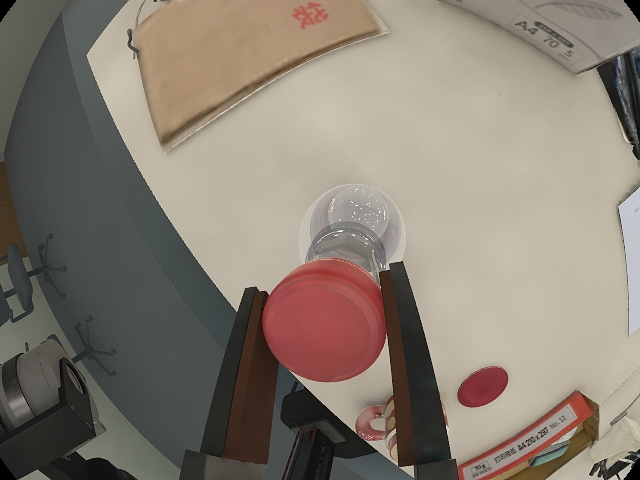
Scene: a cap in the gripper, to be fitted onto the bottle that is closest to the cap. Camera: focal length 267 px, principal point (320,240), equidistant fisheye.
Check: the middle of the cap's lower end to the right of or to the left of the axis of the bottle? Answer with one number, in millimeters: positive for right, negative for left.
0
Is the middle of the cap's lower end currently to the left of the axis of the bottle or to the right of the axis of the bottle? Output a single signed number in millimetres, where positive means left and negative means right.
0
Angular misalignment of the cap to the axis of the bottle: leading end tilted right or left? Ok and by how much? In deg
right, 2°
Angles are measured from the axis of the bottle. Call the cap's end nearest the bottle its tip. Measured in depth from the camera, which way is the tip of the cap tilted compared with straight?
Away from the camera
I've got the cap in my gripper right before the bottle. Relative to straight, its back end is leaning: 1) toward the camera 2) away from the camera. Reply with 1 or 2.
1
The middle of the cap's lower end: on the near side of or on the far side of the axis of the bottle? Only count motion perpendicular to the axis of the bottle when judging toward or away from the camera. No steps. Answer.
far side
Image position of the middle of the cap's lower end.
(331,308)
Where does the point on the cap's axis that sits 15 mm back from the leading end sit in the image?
(322,330)
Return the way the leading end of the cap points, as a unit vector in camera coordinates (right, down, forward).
[0.19, -0.12, 0.97]
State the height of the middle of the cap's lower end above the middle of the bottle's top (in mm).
12 mm
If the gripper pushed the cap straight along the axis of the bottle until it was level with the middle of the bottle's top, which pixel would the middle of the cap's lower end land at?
(336,292)
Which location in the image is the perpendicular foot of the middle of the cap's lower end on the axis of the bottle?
(336,297)
